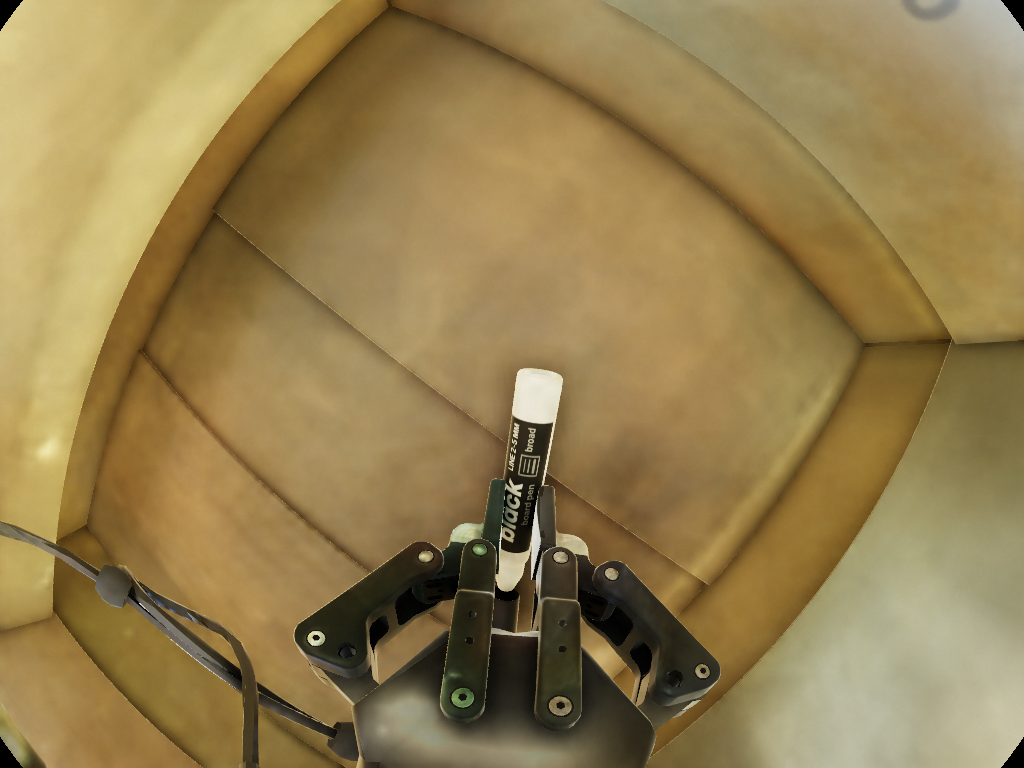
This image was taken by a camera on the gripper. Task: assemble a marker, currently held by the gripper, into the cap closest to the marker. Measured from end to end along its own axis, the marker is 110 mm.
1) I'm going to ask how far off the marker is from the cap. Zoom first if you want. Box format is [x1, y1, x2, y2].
[420, 490, 560, 630]
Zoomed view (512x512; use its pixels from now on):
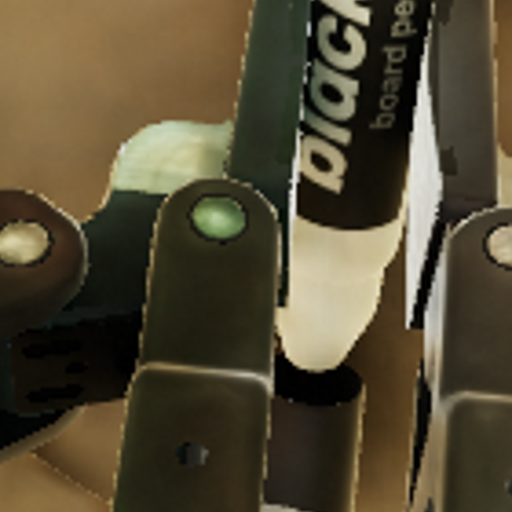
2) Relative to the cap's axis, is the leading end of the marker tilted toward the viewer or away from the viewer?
away
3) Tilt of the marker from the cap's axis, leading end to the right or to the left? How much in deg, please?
0°
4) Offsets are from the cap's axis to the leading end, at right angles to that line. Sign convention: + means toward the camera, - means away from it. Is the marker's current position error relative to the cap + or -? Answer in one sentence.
The error is -.
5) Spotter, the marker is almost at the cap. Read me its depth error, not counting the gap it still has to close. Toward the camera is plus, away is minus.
-2 mm
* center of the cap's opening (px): (309, 380)
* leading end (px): (313, 351)
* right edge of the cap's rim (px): (362, 388)
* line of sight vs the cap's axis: 61°
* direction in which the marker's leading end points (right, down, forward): [-0.13, 0.96, 0.25]
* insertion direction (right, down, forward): [-0.15, 0.99, 0.02]
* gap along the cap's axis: 4 mm
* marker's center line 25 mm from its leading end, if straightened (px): (341, 190)
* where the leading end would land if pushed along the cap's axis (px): (310, 373)
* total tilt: 14°
